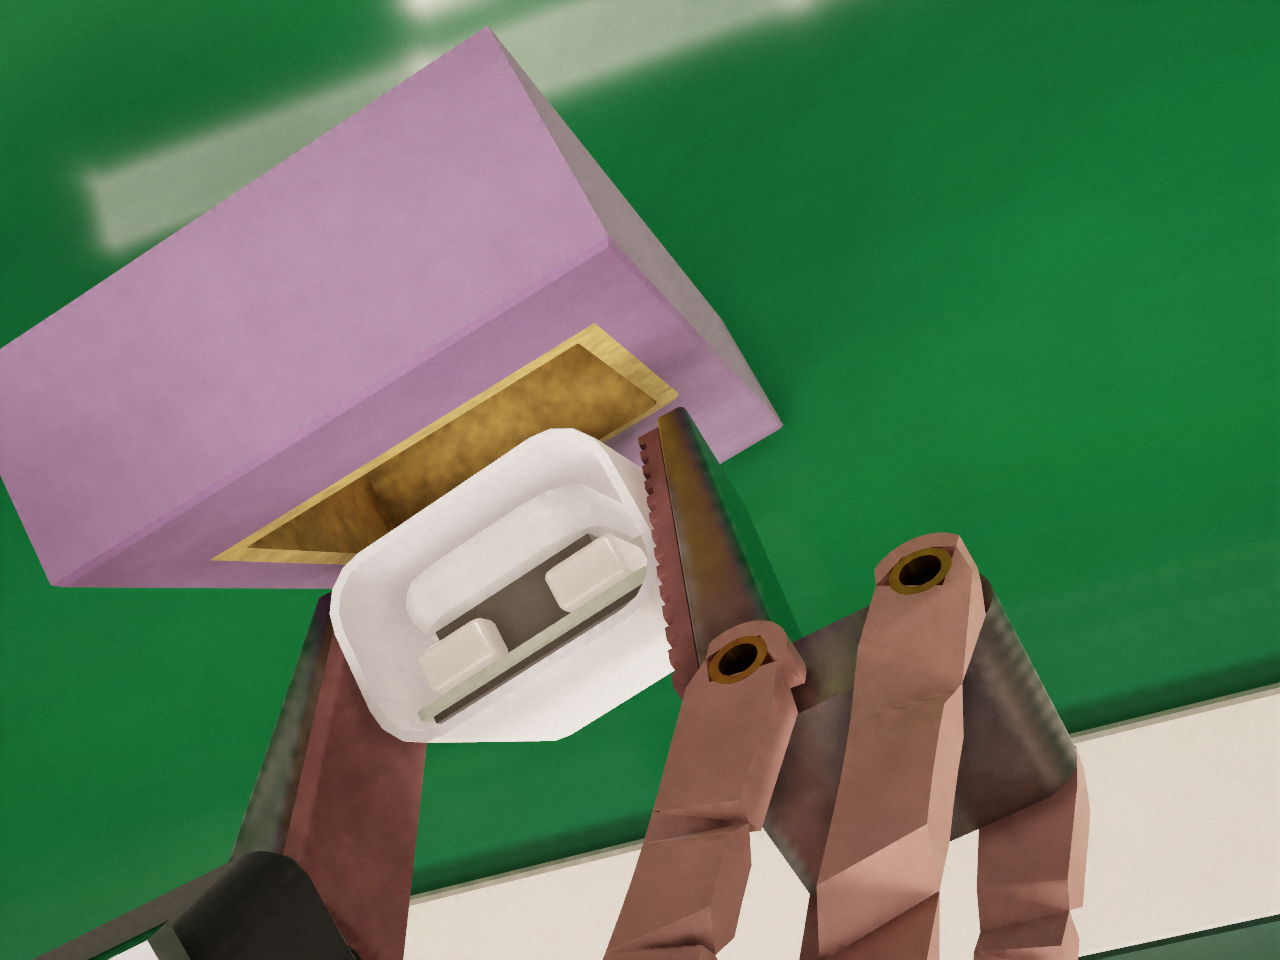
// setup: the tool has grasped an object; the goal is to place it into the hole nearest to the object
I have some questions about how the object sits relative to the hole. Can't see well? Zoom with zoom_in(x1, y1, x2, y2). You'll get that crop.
zoom_in(210, 20, 870, 680)
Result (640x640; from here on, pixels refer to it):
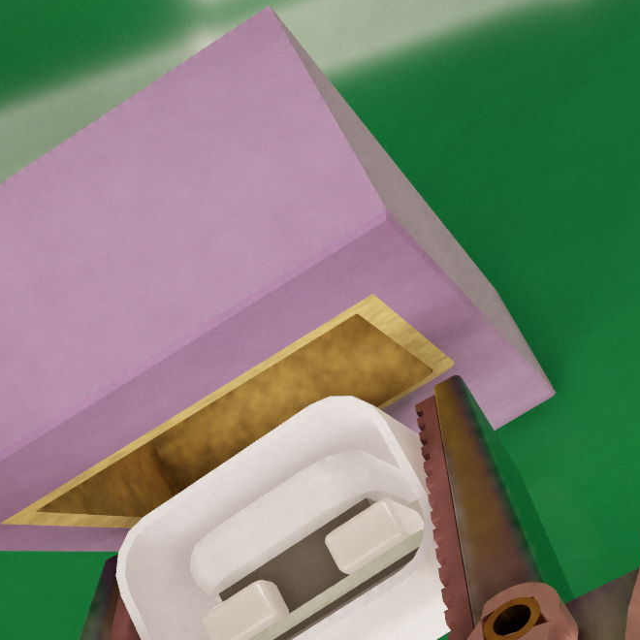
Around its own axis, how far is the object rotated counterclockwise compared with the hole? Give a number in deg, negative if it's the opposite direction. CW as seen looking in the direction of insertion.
2
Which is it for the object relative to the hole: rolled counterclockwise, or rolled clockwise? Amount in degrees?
Counterclockwise, 2 deg
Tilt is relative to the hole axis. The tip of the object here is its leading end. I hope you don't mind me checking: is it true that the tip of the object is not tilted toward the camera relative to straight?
Yes
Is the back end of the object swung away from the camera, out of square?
No
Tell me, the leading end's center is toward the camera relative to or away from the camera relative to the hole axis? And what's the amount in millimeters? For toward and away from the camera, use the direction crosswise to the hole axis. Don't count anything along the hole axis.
Away, 12.4 mm
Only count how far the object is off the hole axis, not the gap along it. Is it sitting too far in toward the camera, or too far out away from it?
Too far out away from it
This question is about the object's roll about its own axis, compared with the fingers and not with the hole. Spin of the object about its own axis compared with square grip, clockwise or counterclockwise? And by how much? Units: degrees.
Counterclockwise, 1 deg
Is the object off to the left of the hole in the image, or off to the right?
It's off to the right.
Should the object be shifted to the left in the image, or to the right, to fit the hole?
It should be shifted to the left.
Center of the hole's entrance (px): (259, 432)
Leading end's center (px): (293, 487)
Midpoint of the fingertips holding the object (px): (312, 518)
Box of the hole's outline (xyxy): [35, 313, 438, 521]
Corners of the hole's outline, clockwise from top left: (35, 511), (356, 313), (438, 370), (187, 521)
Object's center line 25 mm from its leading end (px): (369, 631)
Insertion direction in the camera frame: [-0.48, -0.86, 0.18]
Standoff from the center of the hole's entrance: 6.9 mm
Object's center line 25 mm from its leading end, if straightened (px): (372, 634)
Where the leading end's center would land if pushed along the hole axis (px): (272, 448)
